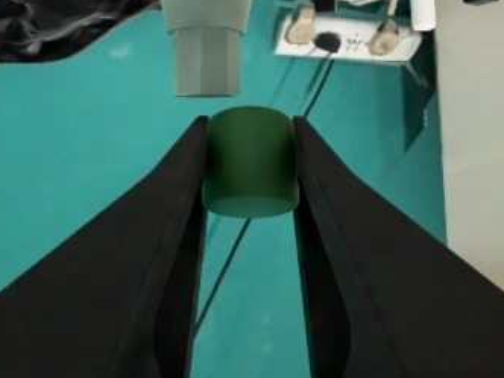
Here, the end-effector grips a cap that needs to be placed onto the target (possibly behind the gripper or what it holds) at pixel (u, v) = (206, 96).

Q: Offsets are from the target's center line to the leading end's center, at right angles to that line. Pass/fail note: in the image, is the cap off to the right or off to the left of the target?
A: Off to the right
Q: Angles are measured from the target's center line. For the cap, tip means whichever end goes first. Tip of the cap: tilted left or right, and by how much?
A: Right by 2°
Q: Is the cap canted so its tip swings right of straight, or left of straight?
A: Right
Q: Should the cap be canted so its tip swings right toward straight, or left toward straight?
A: Left
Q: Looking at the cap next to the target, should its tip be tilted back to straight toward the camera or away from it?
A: Its tip should be tilted back toward the camera.
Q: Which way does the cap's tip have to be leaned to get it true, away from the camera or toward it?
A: Toward
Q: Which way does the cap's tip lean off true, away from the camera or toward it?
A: Away
